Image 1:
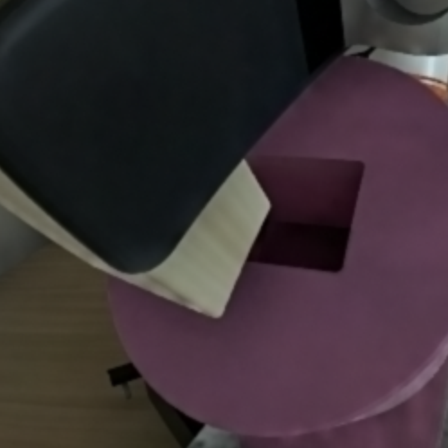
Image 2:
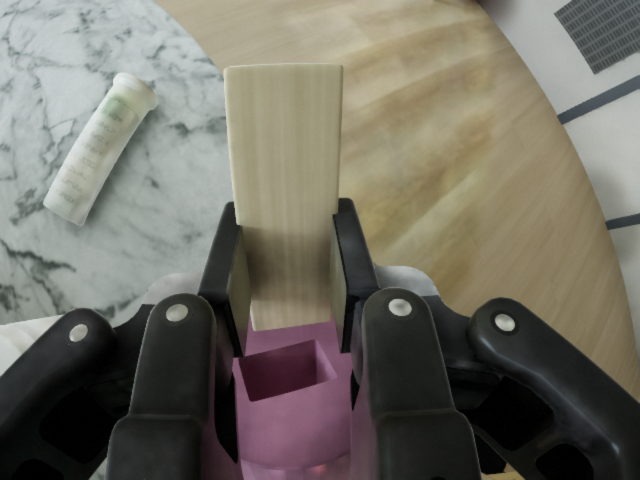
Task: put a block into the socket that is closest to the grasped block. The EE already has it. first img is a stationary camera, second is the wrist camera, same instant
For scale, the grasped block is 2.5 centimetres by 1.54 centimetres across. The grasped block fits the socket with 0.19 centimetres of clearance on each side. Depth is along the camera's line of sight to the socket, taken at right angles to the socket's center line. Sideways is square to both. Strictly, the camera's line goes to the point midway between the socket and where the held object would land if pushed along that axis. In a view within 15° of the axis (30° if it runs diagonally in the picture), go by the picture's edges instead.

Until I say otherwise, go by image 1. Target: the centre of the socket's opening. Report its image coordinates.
(269, 206)
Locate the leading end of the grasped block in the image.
(172, 236)
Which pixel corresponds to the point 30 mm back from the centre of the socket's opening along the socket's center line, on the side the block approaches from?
(179, 82)
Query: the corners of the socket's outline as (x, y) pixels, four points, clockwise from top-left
(215, 154), (366, 161), (341, 273), (182, 253)
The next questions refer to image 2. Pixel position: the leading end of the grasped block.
(289, 310)
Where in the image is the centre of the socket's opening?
(285, 368)
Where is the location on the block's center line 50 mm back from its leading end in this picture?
(282, 161)
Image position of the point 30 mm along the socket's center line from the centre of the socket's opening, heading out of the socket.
(279, 297)
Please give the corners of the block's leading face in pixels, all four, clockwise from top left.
(250, 299), (321, 290), (332, 321), (253, 332)
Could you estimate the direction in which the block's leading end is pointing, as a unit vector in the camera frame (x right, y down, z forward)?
[-0.02, 0.85, 0.53]
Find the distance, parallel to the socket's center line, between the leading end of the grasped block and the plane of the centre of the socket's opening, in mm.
14.3 mm
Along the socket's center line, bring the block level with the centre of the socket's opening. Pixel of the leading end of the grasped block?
(291, 340)
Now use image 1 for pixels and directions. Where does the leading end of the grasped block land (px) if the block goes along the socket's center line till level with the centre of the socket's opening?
(220, 269)
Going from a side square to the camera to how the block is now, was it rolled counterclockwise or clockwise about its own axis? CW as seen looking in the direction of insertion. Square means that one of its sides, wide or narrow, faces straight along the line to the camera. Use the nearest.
Counterclockwise
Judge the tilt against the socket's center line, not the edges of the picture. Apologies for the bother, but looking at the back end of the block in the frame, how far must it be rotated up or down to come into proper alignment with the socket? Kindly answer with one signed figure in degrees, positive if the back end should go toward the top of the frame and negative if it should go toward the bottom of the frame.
-4°
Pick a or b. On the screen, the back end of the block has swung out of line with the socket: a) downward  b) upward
b
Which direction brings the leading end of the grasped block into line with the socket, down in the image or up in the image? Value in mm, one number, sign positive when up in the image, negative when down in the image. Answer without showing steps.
12.9
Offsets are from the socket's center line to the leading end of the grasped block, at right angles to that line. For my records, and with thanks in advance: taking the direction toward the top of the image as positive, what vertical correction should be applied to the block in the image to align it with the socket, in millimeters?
+12.9 mm
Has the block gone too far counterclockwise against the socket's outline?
No
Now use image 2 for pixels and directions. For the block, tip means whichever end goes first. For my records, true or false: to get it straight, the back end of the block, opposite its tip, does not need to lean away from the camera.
False
